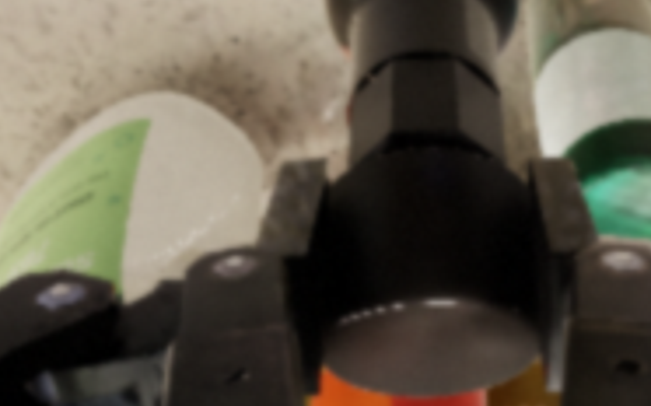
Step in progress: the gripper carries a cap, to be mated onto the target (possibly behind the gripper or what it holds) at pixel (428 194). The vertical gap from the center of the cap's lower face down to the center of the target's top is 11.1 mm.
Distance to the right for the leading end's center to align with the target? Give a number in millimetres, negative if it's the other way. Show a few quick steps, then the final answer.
Leading end at (426, 212), target at (428, 194)
Gap along the axis ≈ 11.1 mm
Pushed straight on, it lands at (425, 169)
Its miss has a component of 2.1 px to the left
Scale that way ≈ 5.86 px/mm
Offset = 2.1 / 5.86 = 0.4 mm
Final answer: +0.4
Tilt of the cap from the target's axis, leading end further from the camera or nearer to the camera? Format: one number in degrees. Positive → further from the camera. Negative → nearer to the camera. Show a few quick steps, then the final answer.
Leading end at (426, 212)
20 mm back along its center line: (429, 322)
If it were straight, that would be at (429, 301)
The difference has a component of 24.0 px further from the camera
At about 4.67 px/mm, that's 24.0 / 4.67 = 5.1 mm
Its tail end leans asin(5.1 / 20) = 15° that way, so its leading end points nearer to the camera
Final answer: -15
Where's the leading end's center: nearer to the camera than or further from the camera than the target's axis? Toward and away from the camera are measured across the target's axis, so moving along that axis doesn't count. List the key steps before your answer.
Leading end at (426, 212), target at (428, 194)
Gap along the axis ≈ 11.1 mm
Pushed straight on, it lands at (425, 169)
Its miss has a component of 24.8 px nearer to the camera
Scale that way ≈ 4.56 px/mm
Offset = 24.8 / 4.56 = 5.4 mm
Final answer: nearer
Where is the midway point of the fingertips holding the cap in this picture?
(428, 213)
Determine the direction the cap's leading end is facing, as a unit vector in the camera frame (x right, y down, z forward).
[-0.05, -0.84, 0.53]
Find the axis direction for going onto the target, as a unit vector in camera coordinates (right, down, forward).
[-0.06, -0.68, 0.73]
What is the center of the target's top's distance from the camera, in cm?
16.7 cm
